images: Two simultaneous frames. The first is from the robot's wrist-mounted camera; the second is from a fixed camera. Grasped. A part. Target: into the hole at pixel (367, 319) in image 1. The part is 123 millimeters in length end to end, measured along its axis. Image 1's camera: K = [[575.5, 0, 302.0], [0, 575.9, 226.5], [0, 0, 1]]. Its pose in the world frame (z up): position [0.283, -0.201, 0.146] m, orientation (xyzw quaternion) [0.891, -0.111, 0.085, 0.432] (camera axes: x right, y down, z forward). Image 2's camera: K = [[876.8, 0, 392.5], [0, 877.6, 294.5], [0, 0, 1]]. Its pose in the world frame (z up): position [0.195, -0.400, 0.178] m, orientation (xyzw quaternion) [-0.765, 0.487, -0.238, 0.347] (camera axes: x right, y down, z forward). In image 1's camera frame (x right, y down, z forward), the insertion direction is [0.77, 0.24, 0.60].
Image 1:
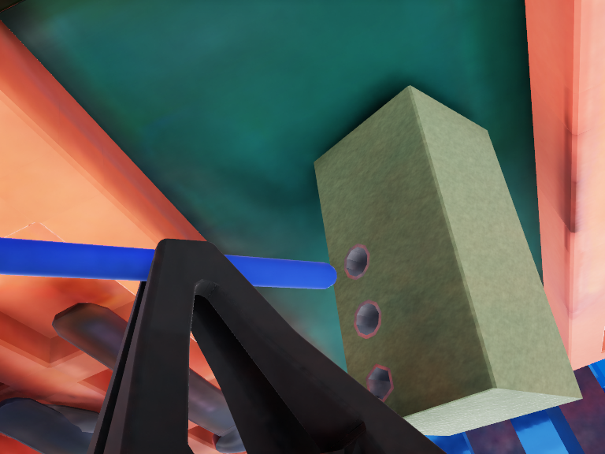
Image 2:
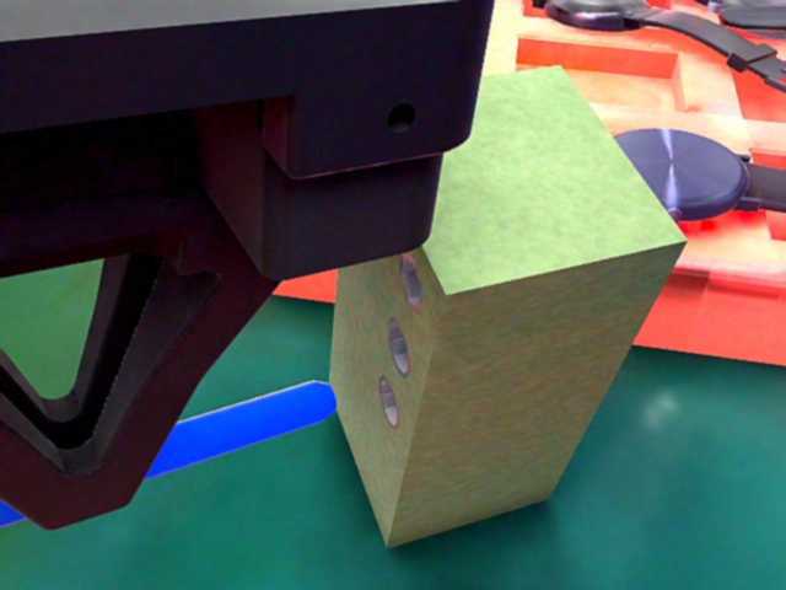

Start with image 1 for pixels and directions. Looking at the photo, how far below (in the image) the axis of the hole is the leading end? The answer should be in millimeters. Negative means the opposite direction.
-9.9
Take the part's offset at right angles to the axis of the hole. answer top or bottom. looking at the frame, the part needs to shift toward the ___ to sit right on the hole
bottom
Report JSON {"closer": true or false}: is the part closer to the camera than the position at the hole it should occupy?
{"closer": false}
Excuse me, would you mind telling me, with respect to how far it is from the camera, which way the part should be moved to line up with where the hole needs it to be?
Nearer the camera
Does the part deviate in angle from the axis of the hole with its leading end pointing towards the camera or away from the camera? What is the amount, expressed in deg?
towards, 3°
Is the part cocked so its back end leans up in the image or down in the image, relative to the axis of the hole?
down
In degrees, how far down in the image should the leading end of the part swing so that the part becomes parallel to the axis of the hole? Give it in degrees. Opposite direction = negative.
8
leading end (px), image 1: (331, 276)
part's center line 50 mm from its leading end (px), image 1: (169, 266)
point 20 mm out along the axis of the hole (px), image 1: (316, 308)
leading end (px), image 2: (330, 396)
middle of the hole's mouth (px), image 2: (398, 348)
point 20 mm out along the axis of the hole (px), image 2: (293, 373)
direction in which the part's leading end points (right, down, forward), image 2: [0.87, -0.24, 0.42]
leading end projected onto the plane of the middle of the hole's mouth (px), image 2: (392, 381)
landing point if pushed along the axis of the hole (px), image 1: (361, 283)
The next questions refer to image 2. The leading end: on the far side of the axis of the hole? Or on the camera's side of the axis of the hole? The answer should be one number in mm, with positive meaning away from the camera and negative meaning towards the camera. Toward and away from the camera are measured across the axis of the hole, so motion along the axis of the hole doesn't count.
9.9
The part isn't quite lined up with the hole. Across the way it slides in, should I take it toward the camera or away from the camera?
toward
